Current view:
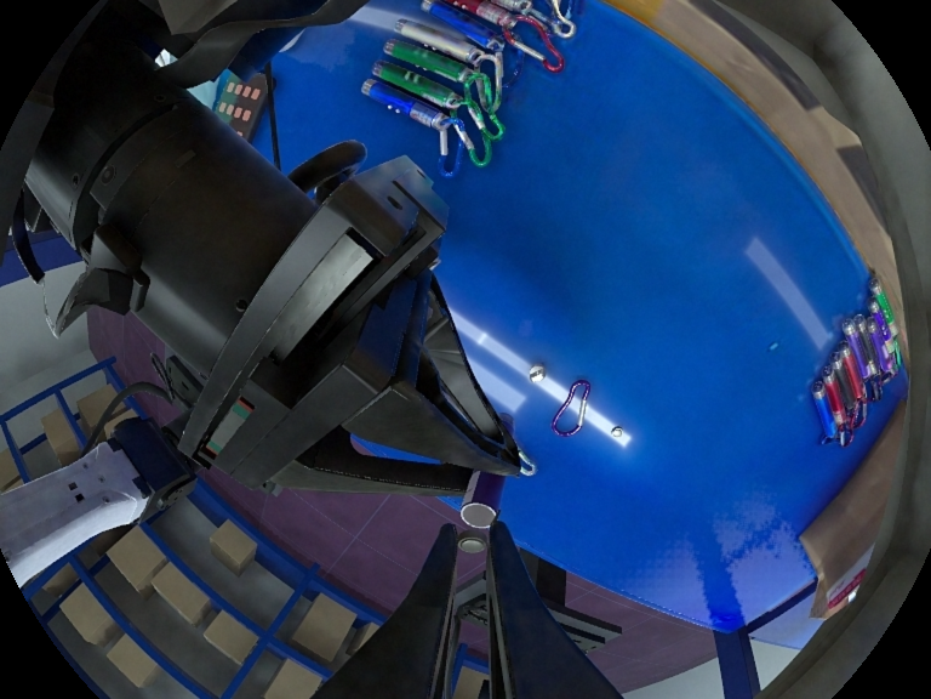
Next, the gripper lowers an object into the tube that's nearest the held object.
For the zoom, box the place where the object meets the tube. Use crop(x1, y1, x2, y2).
crop(420, 460, 550, 590)
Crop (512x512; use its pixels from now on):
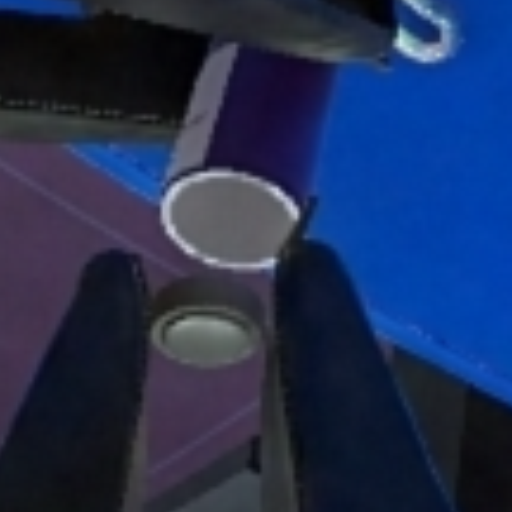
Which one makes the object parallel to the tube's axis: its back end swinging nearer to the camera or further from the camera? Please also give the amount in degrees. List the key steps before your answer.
If it were straight, the object would be seen about 52° from end-on
It's seen about 53° from end-on
Its back end leans 53 - 52 = 1° further from the camera, so its leading end points nearer to the camera
Answer: Nearer, 1 degree
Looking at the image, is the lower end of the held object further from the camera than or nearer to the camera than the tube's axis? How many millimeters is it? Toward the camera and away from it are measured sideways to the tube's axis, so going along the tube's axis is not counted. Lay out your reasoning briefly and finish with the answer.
Leading end at (207, 306), tube at (232, 221)
Gap along the axis ≈ 11.5 mm
Pushed straight in, it lands at (237, 203)
Its miss has a component of 18.0 px nearer to the camera
Scale that way ≈ 7.85 px/mm
Offset = 18.0 / 7.85 = 2.3 mm
Answer: Nearer, 2.3 mm
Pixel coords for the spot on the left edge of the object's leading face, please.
(150, 299)
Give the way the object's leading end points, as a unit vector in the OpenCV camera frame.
[0.04, -0.38, 0.92]
